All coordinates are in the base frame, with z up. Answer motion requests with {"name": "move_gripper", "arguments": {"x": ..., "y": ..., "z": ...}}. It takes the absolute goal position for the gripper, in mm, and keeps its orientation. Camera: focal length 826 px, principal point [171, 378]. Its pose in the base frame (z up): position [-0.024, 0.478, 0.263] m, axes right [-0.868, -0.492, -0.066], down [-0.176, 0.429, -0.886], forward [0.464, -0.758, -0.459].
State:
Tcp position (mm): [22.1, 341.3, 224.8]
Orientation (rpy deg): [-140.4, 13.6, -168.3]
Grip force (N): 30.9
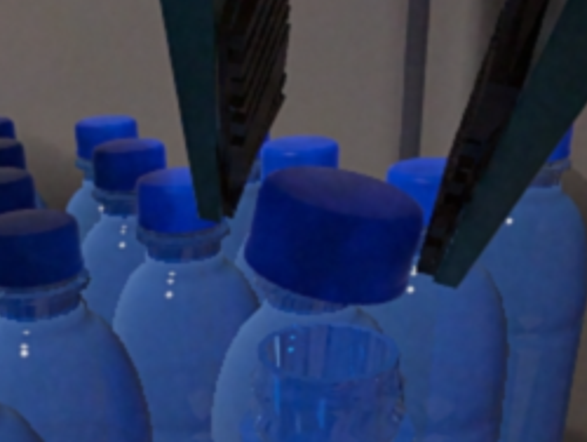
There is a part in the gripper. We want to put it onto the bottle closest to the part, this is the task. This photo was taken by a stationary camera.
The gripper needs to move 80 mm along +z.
{"name": "move_gripper", "arguments": {"x": 22.1, "y": 341.3, "z": 304.8}}
